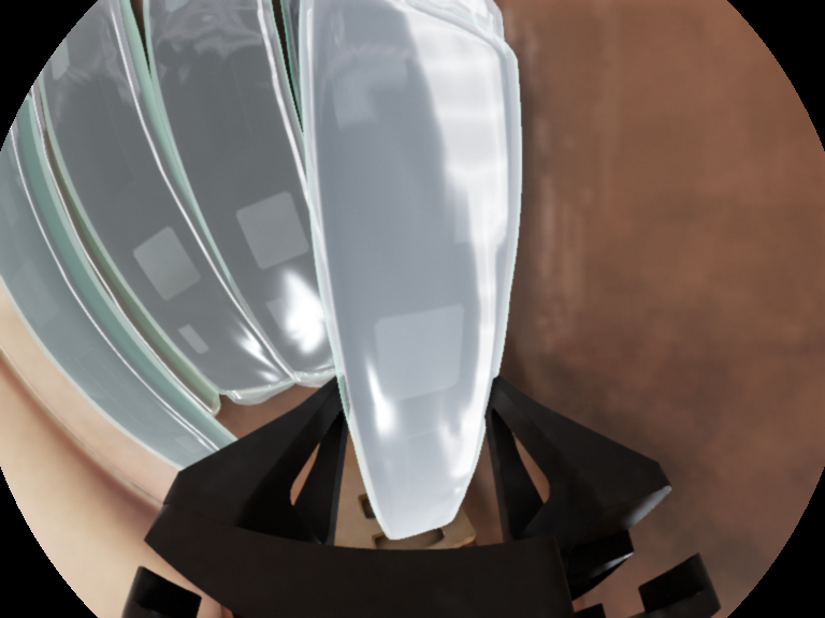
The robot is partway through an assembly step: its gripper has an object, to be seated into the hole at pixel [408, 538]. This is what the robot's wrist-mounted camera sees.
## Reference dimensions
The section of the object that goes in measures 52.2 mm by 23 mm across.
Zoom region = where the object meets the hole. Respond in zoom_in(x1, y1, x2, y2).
zoom_in(290, 290, 570, 570)
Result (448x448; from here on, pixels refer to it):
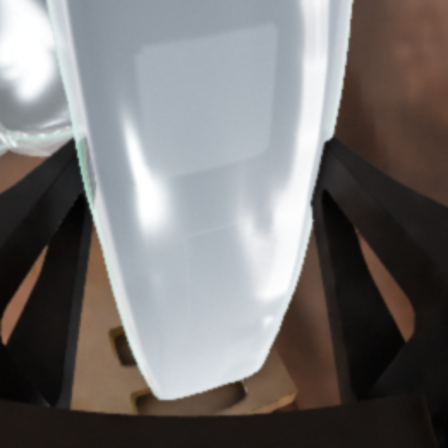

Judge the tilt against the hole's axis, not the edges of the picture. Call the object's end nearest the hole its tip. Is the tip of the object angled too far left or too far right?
Too far left

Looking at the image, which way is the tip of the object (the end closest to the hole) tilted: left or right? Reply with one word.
left

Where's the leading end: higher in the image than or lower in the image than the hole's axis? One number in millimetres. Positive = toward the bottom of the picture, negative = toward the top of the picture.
-11.6

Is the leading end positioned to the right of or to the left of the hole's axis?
Right

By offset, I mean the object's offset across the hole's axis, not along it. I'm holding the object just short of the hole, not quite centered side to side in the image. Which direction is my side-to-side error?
Rightward.

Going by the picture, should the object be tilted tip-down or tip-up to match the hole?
tip-up

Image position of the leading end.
(204, 368)

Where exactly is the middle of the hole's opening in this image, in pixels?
(188, 398)

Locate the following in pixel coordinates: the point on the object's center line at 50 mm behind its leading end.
(203, 323)

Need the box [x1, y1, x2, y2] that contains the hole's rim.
[130, 358, 246, 431]

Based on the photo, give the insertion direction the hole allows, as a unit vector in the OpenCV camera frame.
[0.09, 0.80, 0.60]

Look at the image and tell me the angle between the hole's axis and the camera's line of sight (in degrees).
11°

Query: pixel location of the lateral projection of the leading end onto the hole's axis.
(185, 392)

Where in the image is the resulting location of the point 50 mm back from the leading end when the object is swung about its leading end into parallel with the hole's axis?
(193, 339)

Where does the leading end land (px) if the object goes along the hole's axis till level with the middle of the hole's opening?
(206, 375)

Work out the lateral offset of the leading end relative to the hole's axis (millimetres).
14.4 mm
